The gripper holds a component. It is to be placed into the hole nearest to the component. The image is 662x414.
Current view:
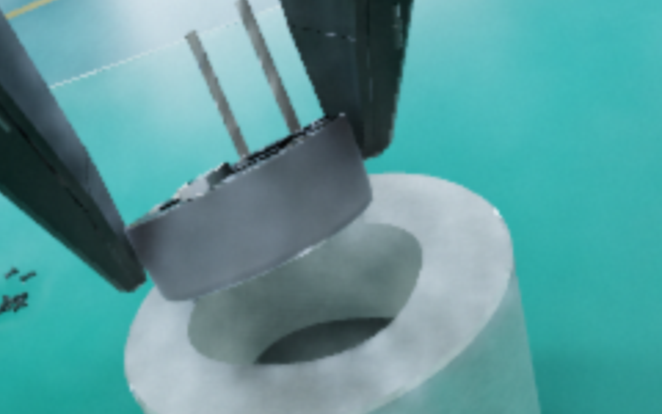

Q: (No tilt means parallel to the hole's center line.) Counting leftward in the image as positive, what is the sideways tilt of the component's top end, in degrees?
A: 3°
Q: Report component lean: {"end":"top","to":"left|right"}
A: {"end":"top","to":"left"}
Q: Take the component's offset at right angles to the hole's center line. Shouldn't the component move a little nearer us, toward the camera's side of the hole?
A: Yes
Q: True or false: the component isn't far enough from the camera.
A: False
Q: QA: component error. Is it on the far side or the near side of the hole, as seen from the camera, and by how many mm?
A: Far side, 2.4 mm
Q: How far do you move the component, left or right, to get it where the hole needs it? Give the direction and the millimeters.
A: 1.9 mm right
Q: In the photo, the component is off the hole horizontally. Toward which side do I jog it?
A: The right side
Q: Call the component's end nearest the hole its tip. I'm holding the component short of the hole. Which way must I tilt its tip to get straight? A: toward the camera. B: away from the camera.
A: B
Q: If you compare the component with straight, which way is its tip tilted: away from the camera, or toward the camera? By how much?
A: Toward the camera, 23 degrees
